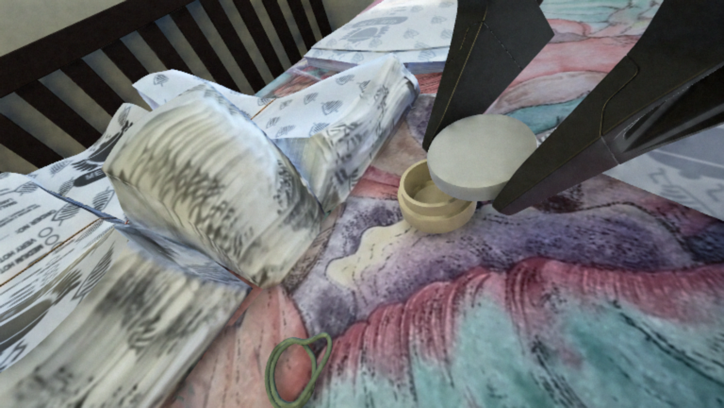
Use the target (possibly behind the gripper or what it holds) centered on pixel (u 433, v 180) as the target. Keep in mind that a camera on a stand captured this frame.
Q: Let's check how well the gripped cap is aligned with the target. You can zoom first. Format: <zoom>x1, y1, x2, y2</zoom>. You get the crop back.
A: <zoom>360, 70, 660, 370</zoom>
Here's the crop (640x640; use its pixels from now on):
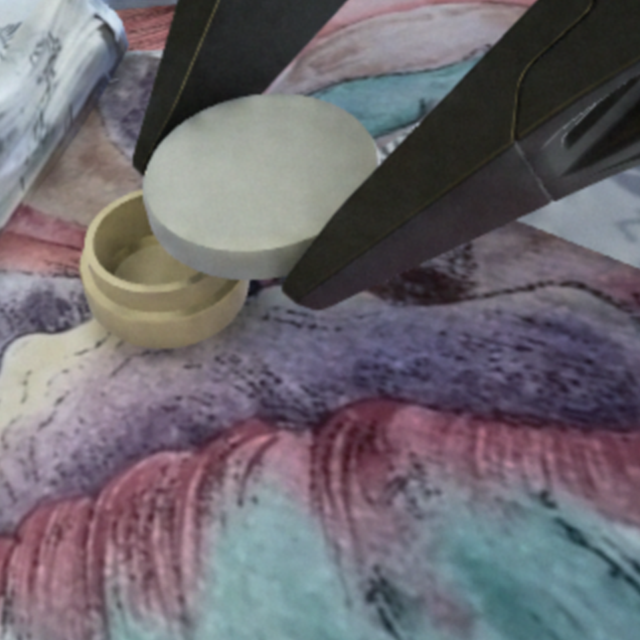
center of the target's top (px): [157, 235]
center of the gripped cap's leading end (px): [254, 196]
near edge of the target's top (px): [157, 293]
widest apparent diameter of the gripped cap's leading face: 229 px
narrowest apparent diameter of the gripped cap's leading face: 157 px
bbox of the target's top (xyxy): [84, 186, 236, 292]
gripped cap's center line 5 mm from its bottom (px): [252, 178]
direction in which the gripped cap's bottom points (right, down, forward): [0.37, 0.55, 0.75]
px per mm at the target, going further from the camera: 3.1
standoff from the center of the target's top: 0.0162 m
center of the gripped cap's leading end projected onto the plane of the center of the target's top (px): [252, 253]
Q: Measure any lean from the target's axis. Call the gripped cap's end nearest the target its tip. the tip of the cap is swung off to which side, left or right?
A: right
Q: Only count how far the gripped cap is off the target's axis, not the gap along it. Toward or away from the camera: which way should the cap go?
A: Away from the camera
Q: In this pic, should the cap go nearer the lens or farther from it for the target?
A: Farther
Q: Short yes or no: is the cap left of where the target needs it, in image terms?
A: No
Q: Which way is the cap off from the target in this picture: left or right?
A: right
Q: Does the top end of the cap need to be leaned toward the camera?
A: No
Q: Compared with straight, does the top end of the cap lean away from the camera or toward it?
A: toward
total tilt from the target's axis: 7.1 degrees
